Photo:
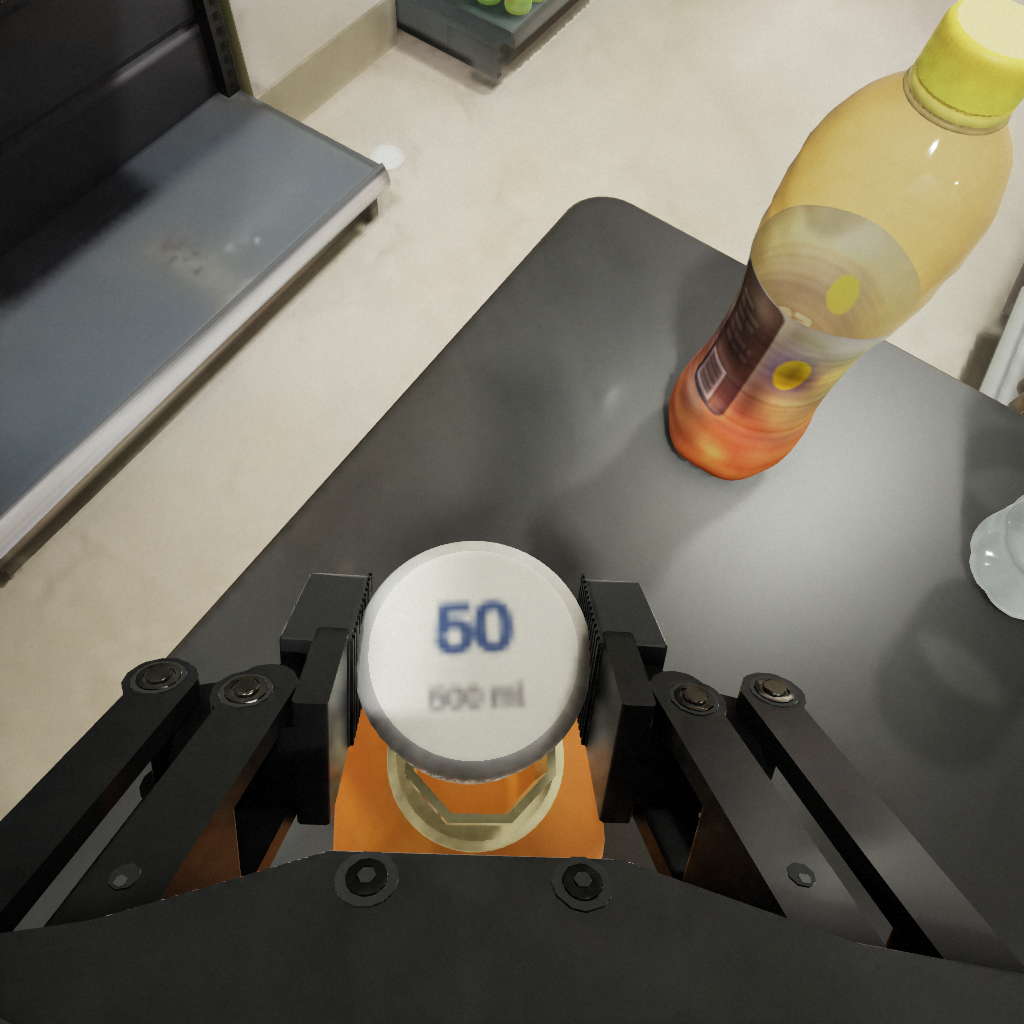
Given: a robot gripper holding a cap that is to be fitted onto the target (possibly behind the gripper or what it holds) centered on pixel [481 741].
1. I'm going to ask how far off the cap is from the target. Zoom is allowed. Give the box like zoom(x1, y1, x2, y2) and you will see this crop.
zoom(250, 550, 700, 1000)
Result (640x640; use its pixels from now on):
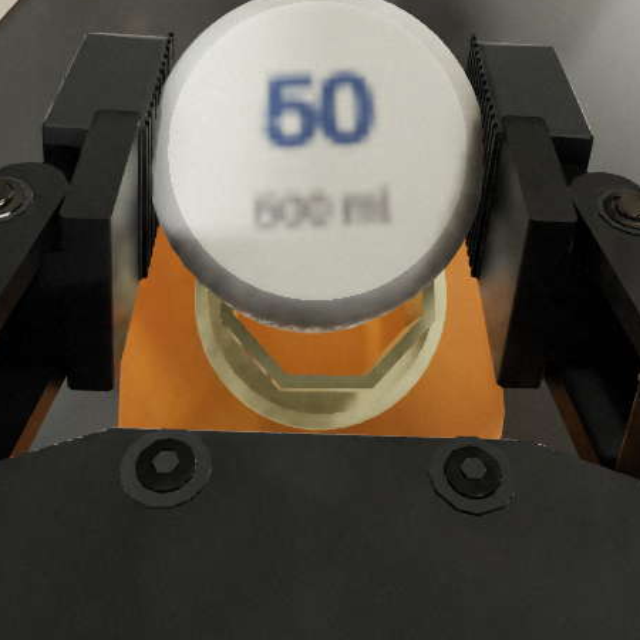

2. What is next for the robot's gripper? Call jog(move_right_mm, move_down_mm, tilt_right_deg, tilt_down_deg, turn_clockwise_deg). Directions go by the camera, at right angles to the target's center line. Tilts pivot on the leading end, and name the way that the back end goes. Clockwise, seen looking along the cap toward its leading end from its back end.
jog(2.3, 8.9, 1, -3, 0)

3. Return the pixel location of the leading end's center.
(315, 177)

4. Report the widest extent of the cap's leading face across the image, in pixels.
296 px

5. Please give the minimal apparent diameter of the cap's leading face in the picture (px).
290 px

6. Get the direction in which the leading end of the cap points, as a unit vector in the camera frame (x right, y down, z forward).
[-0.07, 0.36, 0.93]

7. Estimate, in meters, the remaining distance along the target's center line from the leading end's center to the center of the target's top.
Hard to tell from nearly end-on: roughly 0.0070 to 0.0200 m. A side view would help.

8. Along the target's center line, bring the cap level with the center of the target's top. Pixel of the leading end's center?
(312, 196)

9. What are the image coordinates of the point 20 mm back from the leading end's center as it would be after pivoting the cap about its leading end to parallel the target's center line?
(324, 132)

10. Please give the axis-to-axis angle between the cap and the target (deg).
3.4 deg

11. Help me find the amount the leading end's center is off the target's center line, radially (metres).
0.0091 m
